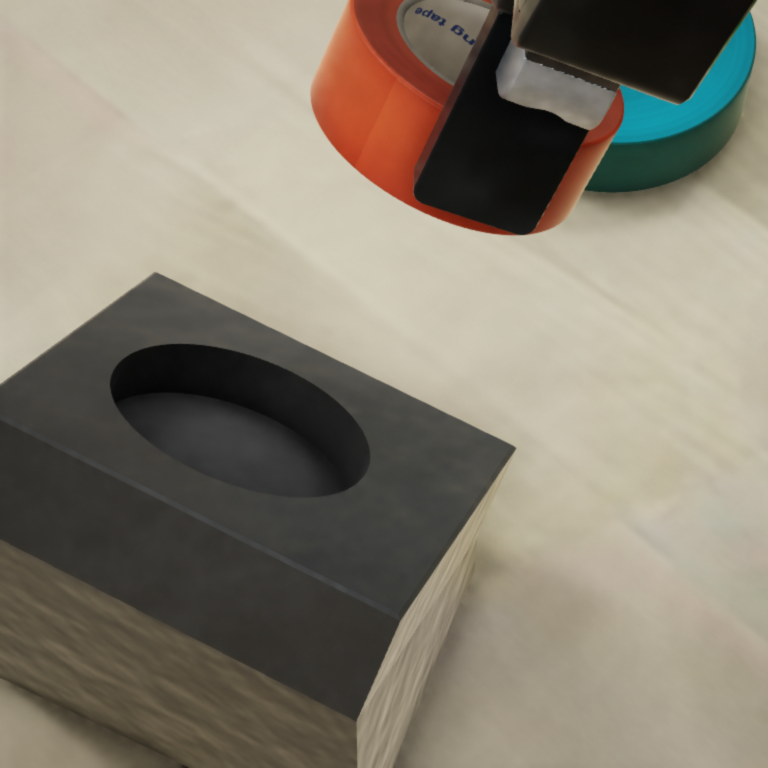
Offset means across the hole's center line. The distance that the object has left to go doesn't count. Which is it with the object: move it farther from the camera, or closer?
Move it farther from the camera, 7.6 mm.
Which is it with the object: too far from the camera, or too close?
Too close to the camera, 7.6 mm.
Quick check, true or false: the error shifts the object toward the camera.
True
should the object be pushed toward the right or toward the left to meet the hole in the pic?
toward the left
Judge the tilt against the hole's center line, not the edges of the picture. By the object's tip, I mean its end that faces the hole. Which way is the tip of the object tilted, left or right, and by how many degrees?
Left, 4.2 degrees
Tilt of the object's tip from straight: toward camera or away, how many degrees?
Away, 10.5°
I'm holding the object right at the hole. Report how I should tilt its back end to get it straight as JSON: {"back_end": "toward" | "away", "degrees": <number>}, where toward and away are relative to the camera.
{"back_end": "away", "degrees": 10.5}
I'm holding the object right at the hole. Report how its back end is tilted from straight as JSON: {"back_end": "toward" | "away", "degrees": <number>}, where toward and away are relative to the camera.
{"back_end": "toward", "degrees": 10.5}
